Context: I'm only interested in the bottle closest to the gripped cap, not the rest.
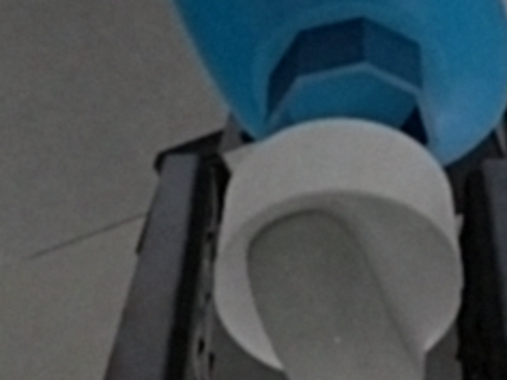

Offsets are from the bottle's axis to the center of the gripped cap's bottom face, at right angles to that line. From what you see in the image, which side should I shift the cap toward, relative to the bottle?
The right
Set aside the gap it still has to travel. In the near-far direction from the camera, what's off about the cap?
It's too near the camera.
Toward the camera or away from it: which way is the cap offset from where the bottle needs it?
Toward
